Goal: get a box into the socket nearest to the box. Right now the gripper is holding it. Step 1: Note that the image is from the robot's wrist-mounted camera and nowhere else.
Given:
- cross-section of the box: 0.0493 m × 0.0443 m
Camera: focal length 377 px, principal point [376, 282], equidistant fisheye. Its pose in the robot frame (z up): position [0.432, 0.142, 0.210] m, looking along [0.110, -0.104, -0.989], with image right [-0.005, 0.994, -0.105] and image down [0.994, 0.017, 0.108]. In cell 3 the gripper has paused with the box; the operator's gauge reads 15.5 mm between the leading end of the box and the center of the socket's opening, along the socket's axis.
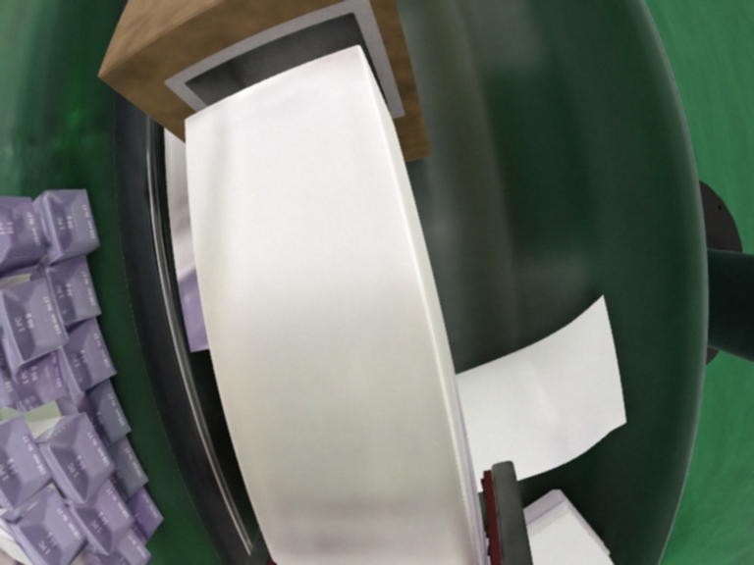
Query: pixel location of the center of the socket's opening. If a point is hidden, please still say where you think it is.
[295, 94]
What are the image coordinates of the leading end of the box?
[299, 118]
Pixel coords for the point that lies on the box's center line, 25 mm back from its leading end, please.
[313, 195]
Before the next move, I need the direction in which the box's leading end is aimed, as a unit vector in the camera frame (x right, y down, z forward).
[-0.22, -0.97, 0.10]
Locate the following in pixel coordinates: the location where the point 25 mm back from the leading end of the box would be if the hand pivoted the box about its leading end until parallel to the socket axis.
[306, 191]
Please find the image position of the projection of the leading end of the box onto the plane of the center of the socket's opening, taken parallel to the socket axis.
[295, 82]
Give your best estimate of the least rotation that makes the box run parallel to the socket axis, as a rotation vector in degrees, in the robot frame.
[2, -7, -1]
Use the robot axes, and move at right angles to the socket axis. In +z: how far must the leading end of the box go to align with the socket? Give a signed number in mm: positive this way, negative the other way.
-5
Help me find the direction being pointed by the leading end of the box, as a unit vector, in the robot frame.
[-0.95, -0.24, -0.18]
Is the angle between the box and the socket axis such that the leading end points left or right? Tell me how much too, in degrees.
left, 4°
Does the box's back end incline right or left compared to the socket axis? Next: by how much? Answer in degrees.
right, 4°
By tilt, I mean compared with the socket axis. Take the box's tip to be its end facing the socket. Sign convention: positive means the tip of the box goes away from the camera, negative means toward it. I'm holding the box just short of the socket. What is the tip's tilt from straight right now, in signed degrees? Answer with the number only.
-7
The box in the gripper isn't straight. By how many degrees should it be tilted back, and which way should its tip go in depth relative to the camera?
7°, tip away from the camera
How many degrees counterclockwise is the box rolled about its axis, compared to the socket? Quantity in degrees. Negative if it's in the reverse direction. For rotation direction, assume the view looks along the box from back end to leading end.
1
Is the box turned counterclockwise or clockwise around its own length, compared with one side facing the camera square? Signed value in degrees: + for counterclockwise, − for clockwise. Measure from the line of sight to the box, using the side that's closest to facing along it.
19
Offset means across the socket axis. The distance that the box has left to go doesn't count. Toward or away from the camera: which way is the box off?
Toward the camera
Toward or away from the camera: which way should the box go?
Away from the camera
